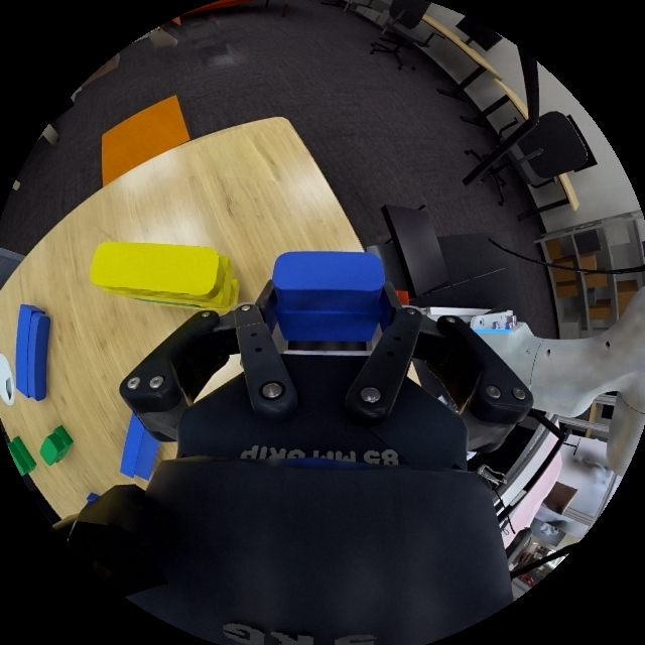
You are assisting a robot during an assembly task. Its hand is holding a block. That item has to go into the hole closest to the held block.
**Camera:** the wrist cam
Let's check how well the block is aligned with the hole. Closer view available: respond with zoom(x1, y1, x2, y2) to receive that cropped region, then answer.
zoom(260, 200, 430, 370)
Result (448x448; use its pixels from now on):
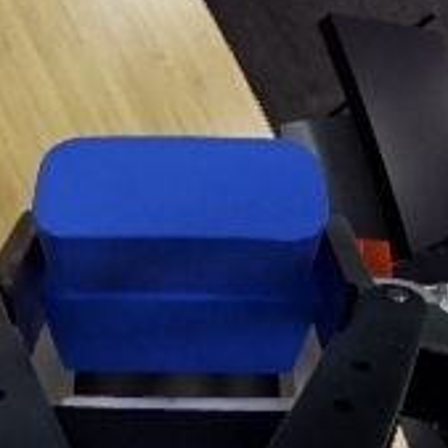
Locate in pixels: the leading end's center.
(179, 321)
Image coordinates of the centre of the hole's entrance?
(178, 343)
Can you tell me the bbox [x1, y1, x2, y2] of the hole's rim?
[58, 294, 296, 398]
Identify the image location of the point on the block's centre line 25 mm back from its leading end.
(179, 272)
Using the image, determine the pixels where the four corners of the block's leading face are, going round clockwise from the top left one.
(73, 274), (285, 277), (293, 373), (62, 370)
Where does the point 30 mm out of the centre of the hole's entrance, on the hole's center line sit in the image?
(180, 282)
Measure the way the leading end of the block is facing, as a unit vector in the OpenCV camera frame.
[0.02, 0.48, 0.88]
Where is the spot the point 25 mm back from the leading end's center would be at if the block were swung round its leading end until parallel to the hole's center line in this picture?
(180, 267)
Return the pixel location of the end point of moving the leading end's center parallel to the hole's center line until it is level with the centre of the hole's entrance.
(178, 333)
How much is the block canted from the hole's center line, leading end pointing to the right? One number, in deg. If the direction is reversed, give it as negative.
0.5
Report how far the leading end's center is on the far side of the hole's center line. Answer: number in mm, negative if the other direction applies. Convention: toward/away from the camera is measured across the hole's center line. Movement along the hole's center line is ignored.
3.6
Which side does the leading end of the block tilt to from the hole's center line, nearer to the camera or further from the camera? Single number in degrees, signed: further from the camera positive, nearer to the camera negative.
3.4
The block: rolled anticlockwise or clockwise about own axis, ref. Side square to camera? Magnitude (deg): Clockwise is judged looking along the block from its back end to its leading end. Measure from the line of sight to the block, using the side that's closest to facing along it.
0.1 degrees clockwise
